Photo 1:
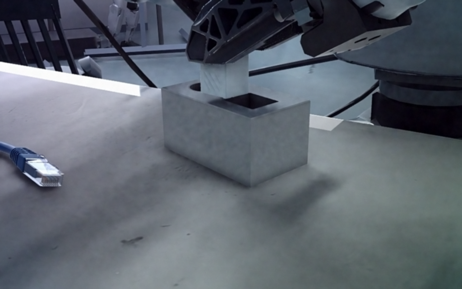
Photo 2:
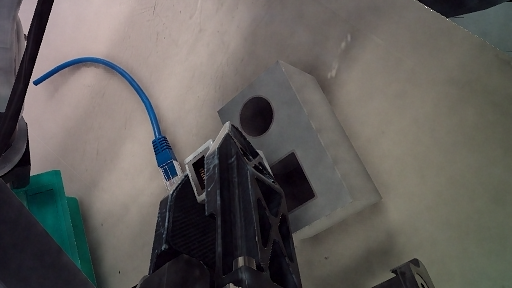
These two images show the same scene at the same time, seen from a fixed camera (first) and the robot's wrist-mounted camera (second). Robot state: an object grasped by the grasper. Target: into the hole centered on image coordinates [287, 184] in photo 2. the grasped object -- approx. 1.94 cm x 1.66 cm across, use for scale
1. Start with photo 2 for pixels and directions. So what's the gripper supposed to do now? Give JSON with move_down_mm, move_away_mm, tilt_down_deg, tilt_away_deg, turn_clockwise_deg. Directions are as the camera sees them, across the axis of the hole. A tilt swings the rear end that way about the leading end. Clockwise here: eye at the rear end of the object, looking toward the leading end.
{"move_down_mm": 2.4, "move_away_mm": -13.4, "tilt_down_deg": 4, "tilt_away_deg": 0, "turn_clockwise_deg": 2}
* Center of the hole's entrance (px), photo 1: (251,100)
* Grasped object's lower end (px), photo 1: (224,93)
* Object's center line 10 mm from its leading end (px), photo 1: (224,74)
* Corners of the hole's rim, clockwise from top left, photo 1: (223,99), (249,92), (279,101), (252,109)
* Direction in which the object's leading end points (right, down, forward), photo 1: [0.02, 0.95, 0.31]
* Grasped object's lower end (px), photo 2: (257,178)
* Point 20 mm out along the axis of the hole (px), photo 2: (261,183)
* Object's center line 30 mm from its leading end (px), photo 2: (212,172)
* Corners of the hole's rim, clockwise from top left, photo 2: (261,172), (293,151), (315,196), (281,216)
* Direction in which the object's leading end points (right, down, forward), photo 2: [0.58, 0.15, 0.80]
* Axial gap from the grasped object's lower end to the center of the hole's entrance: 4 mm
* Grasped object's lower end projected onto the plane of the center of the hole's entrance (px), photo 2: (262,178)
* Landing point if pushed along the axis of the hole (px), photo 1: (224,101)
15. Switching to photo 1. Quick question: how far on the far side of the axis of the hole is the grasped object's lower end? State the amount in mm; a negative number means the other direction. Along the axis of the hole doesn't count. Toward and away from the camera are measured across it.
-1
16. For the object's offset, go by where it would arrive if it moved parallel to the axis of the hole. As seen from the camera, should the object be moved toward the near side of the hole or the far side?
far
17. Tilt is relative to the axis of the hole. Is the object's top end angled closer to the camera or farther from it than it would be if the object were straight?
It's angled farther from the camera.
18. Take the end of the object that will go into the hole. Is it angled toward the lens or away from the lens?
Toward the lens
